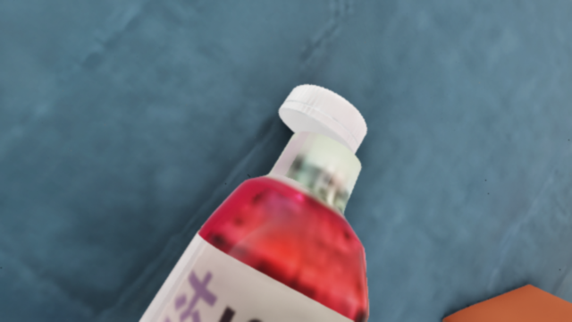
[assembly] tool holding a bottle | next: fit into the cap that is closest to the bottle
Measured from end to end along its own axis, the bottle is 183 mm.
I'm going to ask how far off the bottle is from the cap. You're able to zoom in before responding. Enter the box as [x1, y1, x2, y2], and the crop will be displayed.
[150, 10, 450, 310]
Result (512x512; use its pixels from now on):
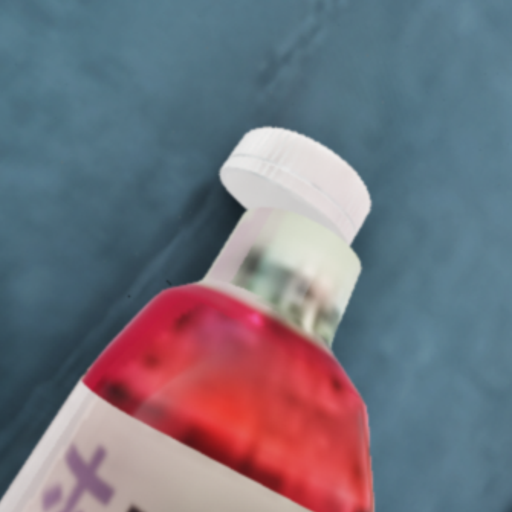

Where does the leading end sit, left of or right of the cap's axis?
right

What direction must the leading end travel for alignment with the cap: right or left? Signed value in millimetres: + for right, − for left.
-8.6

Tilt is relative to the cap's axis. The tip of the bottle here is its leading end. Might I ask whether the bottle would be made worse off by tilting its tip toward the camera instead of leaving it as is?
No

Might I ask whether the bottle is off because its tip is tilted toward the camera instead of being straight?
No

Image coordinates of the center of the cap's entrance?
(281, 212)

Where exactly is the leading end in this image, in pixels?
(298, 245)

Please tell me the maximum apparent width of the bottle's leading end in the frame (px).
130 px

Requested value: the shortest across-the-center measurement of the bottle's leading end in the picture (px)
50 px

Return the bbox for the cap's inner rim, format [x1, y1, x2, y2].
[226, 171, 340, 249]

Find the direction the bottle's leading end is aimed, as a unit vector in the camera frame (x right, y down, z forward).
[0.48, -0.83, 0.27]

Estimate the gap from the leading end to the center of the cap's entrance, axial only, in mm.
5.4 mm

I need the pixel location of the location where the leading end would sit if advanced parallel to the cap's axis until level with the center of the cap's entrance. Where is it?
(309, 228)
